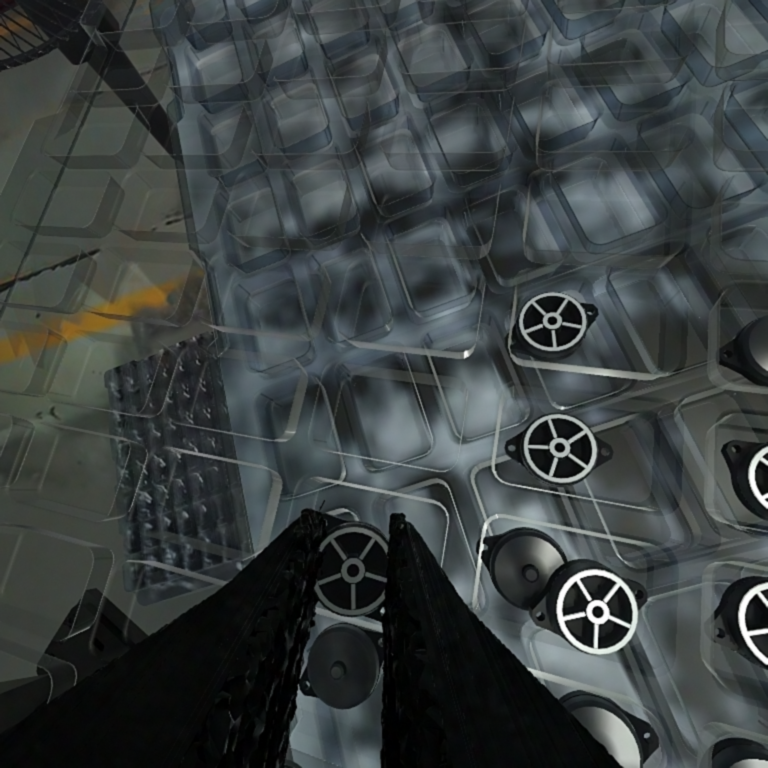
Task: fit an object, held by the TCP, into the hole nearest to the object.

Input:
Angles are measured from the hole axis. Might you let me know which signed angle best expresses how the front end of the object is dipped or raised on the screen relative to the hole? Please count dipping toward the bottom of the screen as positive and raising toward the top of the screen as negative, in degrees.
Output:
-8°

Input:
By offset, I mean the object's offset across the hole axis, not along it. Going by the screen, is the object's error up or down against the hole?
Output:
The error is down on the screen.

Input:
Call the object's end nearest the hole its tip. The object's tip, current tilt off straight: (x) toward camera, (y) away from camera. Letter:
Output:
y
